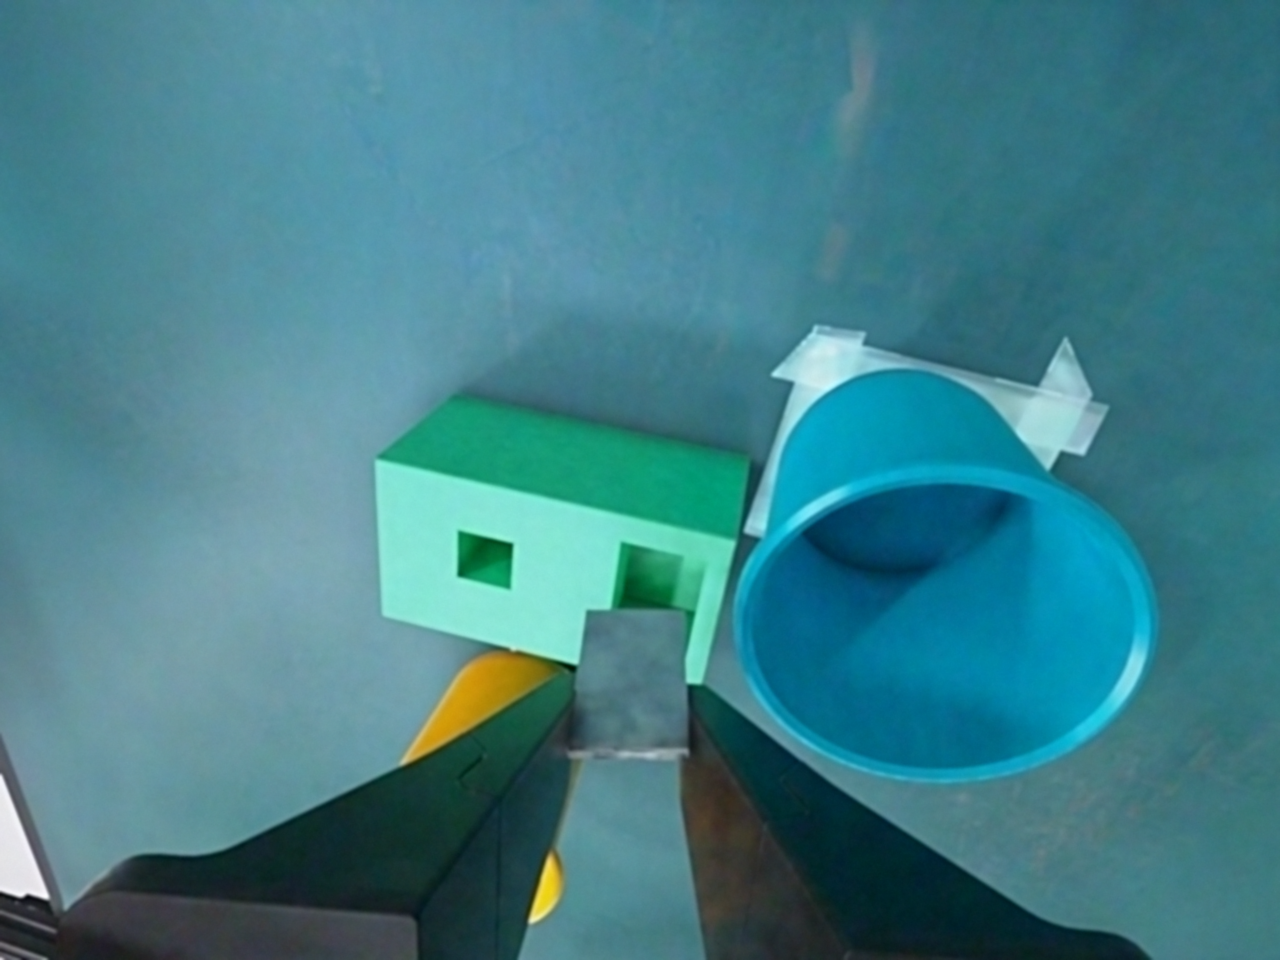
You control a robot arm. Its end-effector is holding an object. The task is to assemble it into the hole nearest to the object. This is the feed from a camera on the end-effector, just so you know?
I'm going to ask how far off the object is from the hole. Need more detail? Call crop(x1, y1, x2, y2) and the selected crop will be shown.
crop(450, 410, 1000, 960)
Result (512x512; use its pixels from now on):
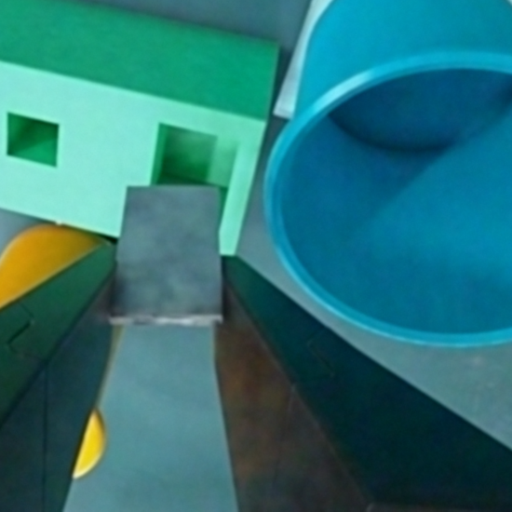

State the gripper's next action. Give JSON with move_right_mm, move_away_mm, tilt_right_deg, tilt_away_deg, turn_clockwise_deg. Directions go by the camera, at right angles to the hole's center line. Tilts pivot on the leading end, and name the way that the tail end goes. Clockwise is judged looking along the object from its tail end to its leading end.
{"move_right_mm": 0.0, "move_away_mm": 5.4, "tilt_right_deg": -11, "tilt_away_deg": -4, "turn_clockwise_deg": 8}

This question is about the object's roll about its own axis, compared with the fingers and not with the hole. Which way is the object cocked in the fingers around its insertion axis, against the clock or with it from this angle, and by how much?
Against the clock, 5°

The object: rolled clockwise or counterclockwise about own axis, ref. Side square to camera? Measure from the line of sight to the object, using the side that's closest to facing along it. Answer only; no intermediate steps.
Counterclockwise

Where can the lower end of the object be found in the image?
(173, 231)

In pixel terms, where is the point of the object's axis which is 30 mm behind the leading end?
(166, 363)

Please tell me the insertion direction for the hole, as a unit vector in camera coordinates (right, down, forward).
[0.20, -0.45, 0.87]

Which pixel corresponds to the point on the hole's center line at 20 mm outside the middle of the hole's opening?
(173, 231)

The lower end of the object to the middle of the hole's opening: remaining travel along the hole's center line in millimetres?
25.7 mm

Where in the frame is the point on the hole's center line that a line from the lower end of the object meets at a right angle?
(168, 249)

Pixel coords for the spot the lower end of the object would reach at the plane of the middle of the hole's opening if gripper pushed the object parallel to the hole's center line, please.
(195, 161)

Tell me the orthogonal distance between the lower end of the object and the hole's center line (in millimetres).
5.4 mm
